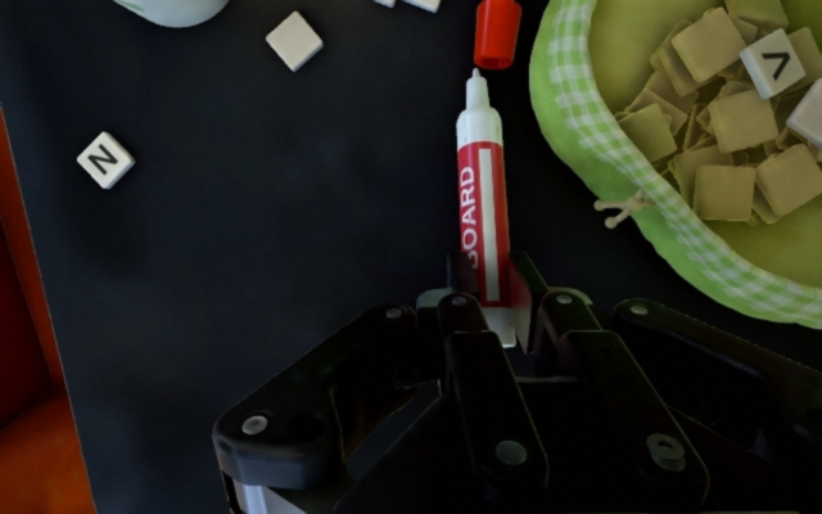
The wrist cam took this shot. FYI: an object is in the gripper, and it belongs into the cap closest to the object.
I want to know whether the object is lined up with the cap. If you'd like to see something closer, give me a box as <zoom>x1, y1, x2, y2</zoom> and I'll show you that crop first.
<zoom>410, 40, 540, 170</zoom>
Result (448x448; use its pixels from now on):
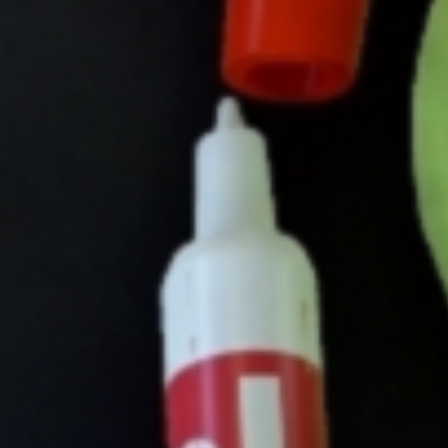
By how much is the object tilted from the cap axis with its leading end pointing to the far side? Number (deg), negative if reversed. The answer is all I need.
16
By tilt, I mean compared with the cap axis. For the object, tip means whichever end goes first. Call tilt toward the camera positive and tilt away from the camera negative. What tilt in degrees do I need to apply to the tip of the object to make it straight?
+16°
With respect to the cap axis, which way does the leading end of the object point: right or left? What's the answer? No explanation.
left
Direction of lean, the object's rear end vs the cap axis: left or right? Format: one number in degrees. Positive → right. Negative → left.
9
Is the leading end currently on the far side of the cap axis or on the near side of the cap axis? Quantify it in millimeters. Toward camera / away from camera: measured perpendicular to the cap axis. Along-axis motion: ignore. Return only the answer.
near side, 3.5 mm
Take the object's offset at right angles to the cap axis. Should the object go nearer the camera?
No
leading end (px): (228, 101)
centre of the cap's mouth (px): (288, 78)
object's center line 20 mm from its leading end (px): (236, 248)
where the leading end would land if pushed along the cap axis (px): (232, 63)
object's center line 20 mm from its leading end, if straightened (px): (209, 267)
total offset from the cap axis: 7.7 mm
